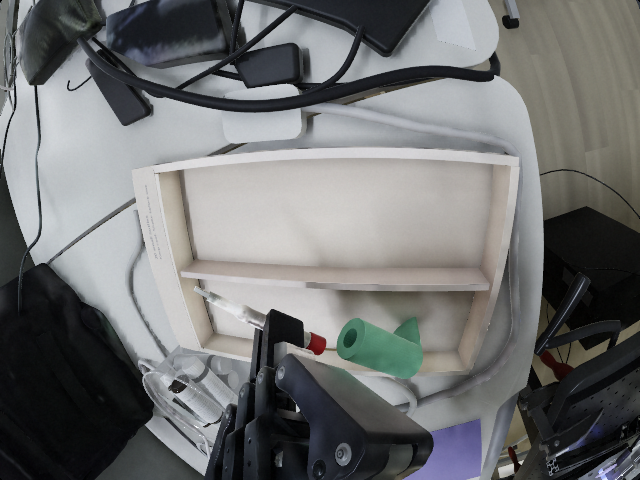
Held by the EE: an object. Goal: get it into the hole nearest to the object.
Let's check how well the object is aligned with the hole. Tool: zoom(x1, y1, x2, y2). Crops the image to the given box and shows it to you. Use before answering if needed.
zoom(280, 310, 380, 410)
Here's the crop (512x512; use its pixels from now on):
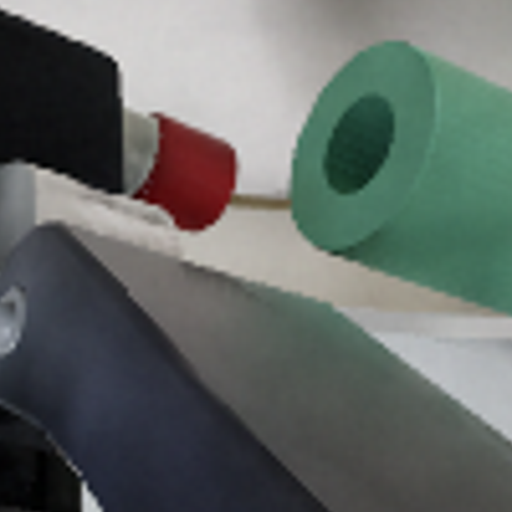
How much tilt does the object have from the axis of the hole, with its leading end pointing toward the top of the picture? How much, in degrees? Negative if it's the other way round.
0
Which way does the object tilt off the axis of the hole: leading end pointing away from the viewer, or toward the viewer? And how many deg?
1 deg toward
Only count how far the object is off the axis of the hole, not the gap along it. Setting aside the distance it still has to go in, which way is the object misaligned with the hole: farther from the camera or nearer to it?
Farther
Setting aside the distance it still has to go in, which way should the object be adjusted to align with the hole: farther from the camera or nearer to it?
Nearer
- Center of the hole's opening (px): [358, 144]
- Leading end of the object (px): [218, 190]
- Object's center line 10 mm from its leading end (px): [147, 162]
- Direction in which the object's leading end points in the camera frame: [0.82, 0.48, 0.32]
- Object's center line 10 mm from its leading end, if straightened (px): [147, 162]
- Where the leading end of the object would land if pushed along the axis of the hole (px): [309, 226]
